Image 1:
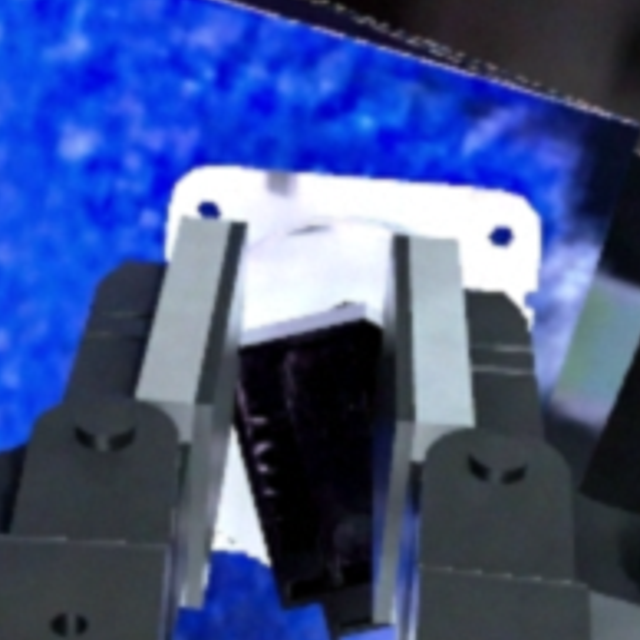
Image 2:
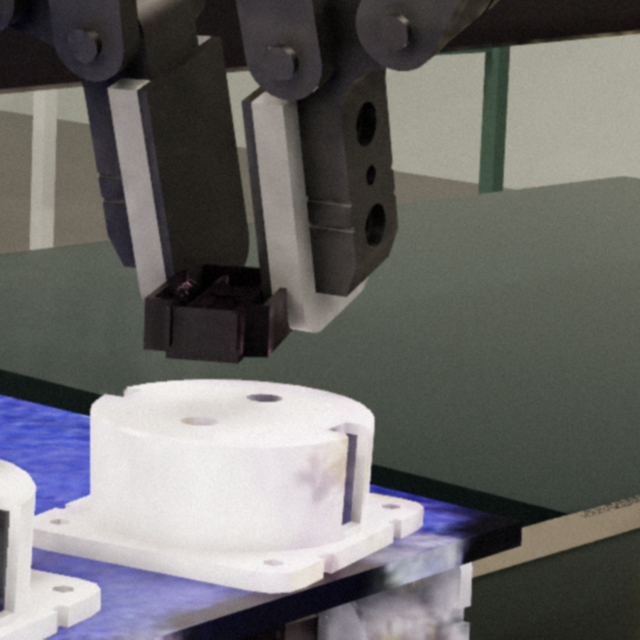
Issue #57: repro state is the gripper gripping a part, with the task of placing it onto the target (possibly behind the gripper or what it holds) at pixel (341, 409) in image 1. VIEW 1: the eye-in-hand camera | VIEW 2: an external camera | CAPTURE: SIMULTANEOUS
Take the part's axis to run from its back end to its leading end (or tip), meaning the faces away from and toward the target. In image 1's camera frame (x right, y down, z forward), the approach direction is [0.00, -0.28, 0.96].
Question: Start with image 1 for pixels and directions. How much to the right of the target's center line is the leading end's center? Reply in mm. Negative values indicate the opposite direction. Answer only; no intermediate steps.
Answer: -0.6

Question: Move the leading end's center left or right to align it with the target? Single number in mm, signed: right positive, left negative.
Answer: 0.6

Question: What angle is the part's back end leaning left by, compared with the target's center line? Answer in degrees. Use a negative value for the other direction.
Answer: 0

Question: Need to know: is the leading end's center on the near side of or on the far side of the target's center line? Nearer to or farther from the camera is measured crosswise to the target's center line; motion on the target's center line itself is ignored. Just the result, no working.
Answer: Far side

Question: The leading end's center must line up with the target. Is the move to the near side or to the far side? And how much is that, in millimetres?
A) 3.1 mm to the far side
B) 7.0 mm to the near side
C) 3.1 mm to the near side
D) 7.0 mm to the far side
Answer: C

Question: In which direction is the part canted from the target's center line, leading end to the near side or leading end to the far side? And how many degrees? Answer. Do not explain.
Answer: 1 degree to the near side

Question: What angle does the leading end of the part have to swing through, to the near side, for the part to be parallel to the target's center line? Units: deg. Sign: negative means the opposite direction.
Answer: -1

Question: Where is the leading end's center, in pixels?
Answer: (335, 464)

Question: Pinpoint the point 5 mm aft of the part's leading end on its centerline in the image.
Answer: (335, 478)

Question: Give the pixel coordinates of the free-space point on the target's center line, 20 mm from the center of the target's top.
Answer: (341, 459)

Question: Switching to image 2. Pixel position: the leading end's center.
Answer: (222, 336)

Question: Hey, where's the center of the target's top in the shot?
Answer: (232, 409)

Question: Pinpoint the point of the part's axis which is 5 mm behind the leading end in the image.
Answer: (223, 302)

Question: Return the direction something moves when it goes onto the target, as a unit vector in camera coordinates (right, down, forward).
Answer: [-0.04, 0.99, 0.14]

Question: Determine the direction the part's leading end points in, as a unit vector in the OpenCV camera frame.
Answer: [-0.04, 0.99, 0.15]

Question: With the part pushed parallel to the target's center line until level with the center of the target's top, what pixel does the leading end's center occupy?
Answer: (219, 412)

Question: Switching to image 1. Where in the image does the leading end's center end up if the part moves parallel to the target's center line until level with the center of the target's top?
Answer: (336, 435)
